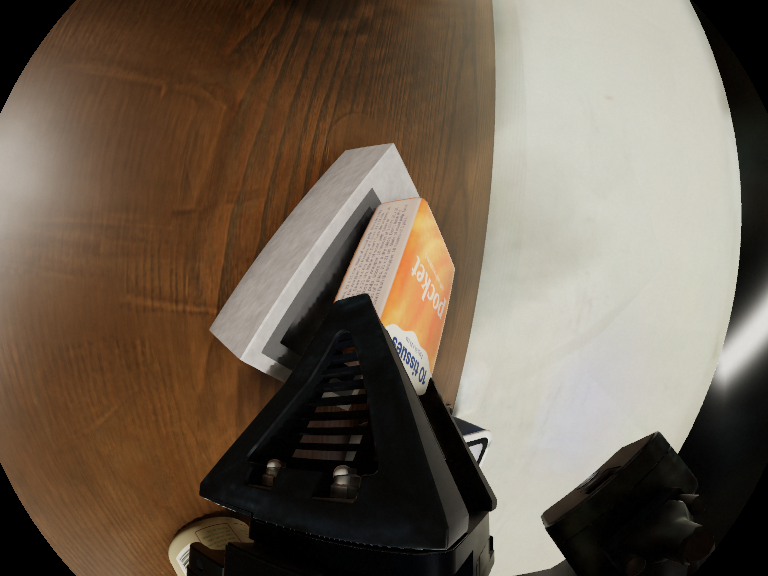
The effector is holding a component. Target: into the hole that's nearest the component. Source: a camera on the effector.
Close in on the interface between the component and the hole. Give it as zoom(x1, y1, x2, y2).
zoom(150, 80, 470, 400)
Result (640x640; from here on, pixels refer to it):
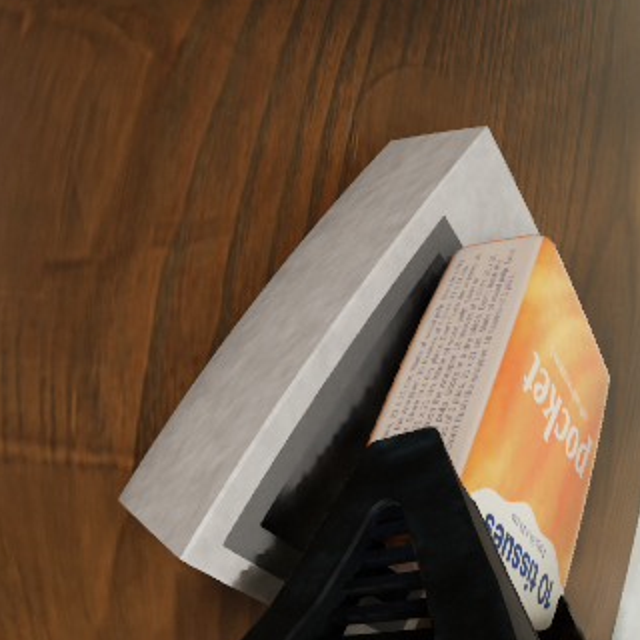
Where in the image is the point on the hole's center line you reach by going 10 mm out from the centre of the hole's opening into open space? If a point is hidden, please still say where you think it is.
[447, 452]
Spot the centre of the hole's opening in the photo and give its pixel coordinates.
[416, 442]
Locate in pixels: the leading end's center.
[449, 436]
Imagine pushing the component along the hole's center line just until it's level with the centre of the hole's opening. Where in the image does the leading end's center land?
[419, 427]
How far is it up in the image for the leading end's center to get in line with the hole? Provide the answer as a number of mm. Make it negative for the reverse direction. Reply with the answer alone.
-3.7
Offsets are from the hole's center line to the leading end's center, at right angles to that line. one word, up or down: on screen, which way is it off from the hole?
up
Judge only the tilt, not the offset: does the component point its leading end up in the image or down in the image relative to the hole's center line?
down
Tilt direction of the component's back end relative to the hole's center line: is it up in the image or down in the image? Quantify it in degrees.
up, 11°
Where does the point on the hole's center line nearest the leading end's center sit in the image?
[446, 451]
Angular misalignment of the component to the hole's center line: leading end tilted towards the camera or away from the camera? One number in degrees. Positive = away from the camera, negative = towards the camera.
-4
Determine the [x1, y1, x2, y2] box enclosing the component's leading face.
[326, 253, 524, 611]
